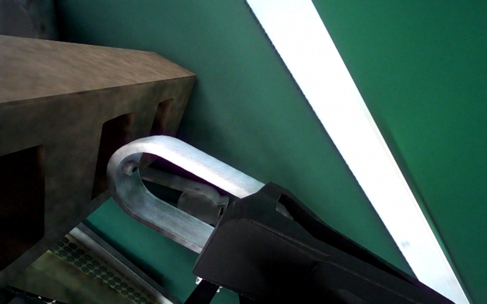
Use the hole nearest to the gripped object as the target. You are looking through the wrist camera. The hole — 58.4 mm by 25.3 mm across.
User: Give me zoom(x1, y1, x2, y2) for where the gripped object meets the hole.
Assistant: zoom(70, 70, 280, 280)
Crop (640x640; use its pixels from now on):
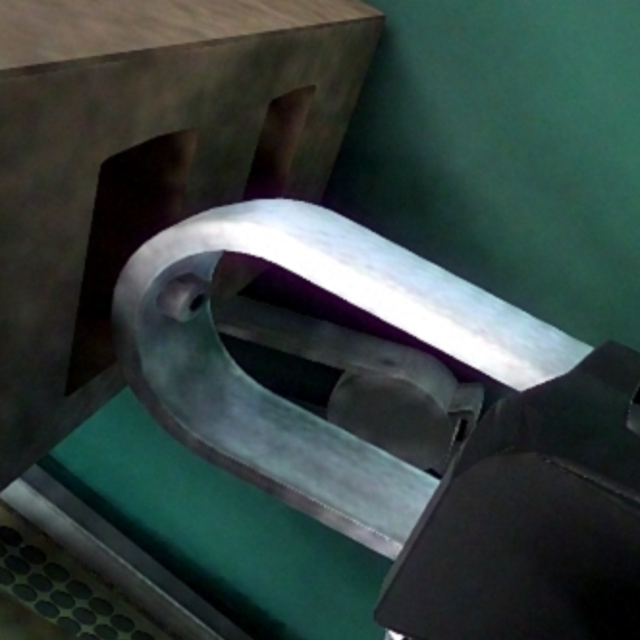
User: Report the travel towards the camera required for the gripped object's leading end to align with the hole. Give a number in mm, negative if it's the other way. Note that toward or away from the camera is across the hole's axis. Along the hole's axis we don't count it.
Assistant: -1.9
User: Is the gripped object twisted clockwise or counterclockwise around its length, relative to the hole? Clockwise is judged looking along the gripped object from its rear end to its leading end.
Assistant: clockwise
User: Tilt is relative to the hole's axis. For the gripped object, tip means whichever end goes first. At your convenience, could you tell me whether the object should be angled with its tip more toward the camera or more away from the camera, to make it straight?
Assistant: Toward
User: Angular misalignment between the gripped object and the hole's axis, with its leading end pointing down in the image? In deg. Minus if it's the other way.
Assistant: -2
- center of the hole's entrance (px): (131, 263)
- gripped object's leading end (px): (148, 271)
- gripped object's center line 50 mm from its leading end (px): (372, 388)
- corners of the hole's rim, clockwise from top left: (101, 155), (201, 121), (151, 334), (62, 403)
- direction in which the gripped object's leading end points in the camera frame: [-0.88, -0.47, -0.01]
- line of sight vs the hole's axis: 65 degrees
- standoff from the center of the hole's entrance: 4.4 mm
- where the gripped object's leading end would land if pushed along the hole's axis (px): (127, 261)
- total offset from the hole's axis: 1.9 mm
